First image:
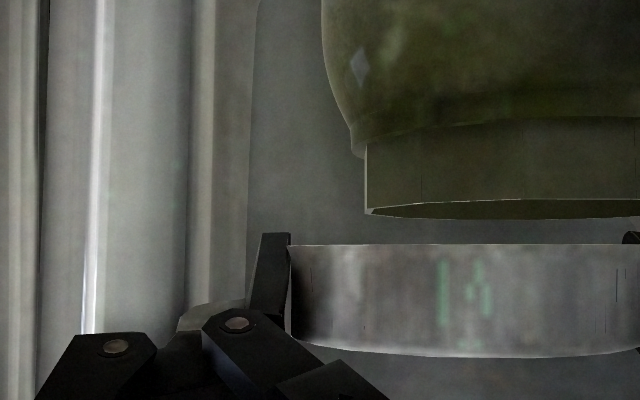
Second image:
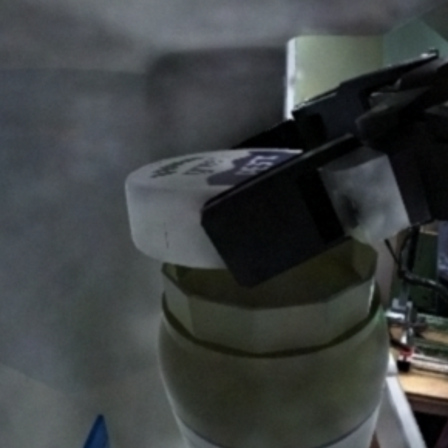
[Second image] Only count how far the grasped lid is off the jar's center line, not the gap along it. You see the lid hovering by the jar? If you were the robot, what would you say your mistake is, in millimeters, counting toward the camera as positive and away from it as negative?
-12.2 mm
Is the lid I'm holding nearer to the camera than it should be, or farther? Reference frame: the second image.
It's farther than it should be.
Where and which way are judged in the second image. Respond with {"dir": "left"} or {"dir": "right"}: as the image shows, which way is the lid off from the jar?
{"dir": "left"}
